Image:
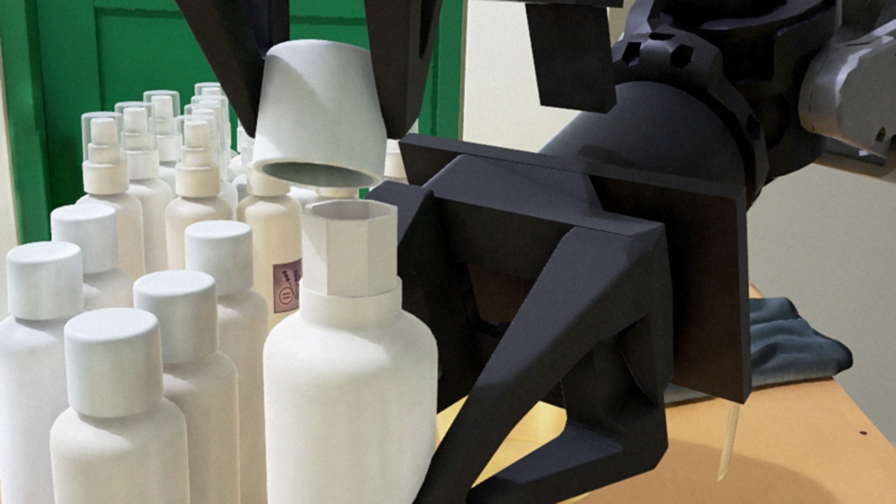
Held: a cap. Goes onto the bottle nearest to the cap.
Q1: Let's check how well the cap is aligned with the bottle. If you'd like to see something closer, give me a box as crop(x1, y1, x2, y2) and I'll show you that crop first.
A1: crop(160, 40, 450, 330)
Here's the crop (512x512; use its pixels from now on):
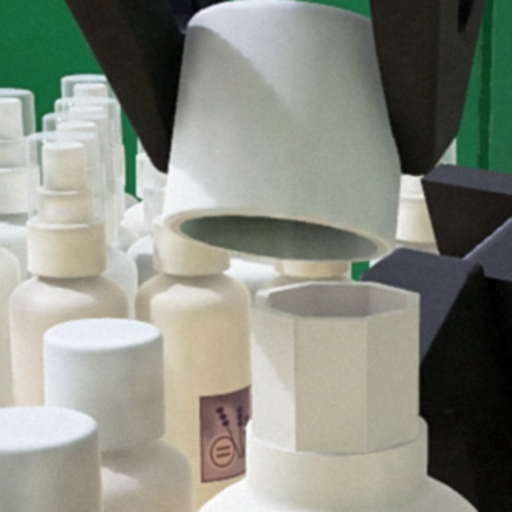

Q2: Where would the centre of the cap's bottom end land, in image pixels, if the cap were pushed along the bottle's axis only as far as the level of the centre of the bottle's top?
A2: [279, 312]

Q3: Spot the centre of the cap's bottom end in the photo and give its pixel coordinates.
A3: [279, 239]

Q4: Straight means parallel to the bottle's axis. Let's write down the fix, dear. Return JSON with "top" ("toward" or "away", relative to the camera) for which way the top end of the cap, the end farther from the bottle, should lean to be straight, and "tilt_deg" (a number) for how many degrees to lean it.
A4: {"top": "toward", "tilt_deg": 23.0}

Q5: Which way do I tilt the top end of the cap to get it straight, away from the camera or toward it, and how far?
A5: Toward the camera, 23.0 degrees

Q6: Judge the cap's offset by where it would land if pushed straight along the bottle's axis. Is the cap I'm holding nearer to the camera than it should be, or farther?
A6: It's nearer than it should be.

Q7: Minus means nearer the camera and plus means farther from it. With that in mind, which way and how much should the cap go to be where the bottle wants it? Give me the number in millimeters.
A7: +6.4 mm

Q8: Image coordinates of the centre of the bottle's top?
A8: [337, 299]

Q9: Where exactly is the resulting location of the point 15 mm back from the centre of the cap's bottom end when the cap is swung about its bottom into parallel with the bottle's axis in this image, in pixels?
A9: [278, 99]

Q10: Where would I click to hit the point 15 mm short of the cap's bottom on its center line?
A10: [293, 105]

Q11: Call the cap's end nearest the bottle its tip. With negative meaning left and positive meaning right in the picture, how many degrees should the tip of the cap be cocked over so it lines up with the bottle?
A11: 5.6°

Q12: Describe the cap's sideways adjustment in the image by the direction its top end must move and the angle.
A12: Left, 5.6°

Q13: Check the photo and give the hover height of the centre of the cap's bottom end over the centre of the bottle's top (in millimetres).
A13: 8.2 mm

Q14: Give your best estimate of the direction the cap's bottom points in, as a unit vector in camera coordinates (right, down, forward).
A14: [-0.08, 0.99, -0.13]

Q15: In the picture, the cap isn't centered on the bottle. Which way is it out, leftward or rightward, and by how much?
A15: Leftward, 6.4 mm

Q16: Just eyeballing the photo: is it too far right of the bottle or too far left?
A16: It's too far left.
